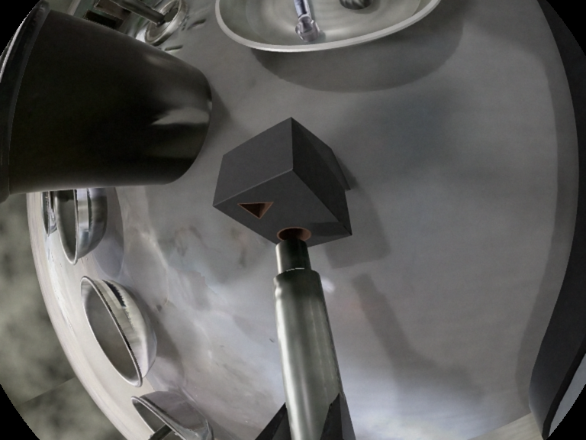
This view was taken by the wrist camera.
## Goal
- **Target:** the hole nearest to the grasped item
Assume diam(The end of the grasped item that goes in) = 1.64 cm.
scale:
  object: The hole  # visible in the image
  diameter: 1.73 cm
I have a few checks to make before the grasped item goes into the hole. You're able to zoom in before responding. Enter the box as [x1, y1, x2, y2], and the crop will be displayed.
[160, 190, 360, 390]
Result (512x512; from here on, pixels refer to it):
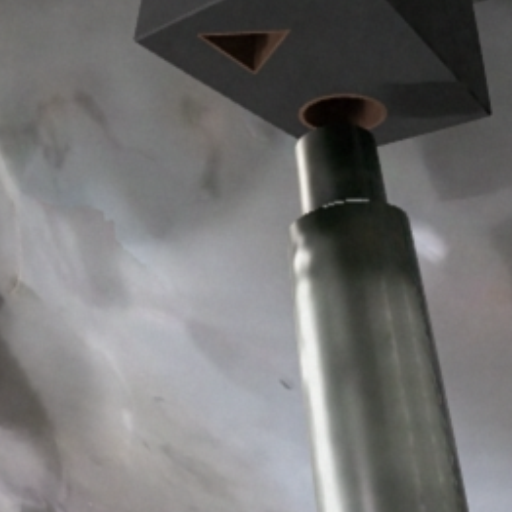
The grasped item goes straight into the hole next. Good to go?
No. Swing the grasped item's tail end 6° left and 11° to the far side, pivoting on its leading end. Move the grasped item 1.7 mm right and 5.4 mm to the far side. Then guide it straight in.
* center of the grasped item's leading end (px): (335, 148)
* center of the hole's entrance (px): (342, 115)
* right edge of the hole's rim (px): (382, 114)
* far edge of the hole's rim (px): (343, 131)
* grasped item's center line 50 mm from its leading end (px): (373, 394)
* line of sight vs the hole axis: 64°
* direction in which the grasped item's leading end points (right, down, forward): [-0.13, -0.74, 0.66]
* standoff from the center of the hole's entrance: 10.1 mm
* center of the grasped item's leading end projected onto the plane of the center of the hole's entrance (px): (334, 104)
